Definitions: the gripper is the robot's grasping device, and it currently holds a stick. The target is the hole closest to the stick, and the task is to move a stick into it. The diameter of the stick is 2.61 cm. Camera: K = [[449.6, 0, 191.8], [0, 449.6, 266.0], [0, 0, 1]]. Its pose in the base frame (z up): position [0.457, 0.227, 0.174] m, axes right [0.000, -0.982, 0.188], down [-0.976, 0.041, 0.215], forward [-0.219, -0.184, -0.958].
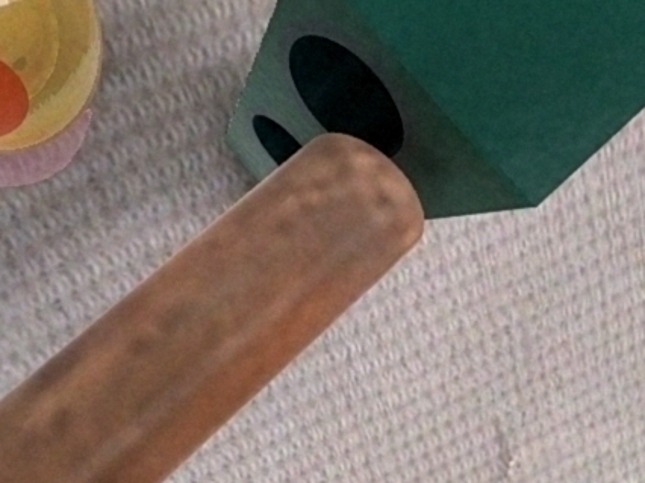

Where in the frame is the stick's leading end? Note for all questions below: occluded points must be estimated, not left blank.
(361, 193)
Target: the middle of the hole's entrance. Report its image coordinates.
(341, 101)
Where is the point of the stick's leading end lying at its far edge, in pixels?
(332, 212)
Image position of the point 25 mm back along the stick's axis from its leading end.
(260, 282)
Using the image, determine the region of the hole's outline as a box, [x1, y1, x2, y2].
[288, 35, 403, 159]
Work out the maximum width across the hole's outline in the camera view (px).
152
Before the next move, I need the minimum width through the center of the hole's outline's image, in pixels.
74
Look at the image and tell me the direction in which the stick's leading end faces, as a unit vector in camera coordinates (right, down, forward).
[0.75, -0.64, 0.16]
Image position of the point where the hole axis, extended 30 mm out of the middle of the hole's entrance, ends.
(222, 213)
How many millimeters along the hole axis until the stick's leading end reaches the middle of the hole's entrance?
9.5 mm
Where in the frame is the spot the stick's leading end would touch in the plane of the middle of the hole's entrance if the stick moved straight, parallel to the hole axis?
(400, 157)
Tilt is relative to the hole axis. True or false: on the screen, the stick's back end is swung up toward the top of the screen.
True
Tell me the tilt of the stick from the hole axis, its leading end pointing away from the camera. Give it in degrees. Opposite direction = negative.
10
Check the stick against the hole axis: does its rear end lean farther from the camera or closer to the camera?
closer
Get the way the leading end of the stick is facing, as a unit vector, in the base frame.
[0.59, -0.80, -0.15]
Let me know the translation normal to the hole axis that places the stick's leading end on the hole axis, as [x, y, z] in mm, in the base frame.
[10.0, 8.9, -5.9]
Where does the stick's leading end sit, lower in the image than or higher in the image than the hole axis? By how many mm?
14.6 mm lower
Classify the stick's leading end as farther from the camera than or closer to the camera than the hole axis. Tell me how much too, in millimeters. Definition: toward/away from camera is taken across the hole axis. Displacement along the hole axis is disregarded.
1.2 mm closer
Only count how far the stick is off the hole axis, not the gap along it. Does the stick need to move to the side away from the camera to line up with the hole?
Yes
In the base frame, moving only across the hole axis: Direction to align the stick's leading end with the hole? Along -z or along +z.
-z
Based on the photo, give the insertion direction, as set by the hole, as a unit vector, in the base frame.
[0.67, -0.75, 0.00]
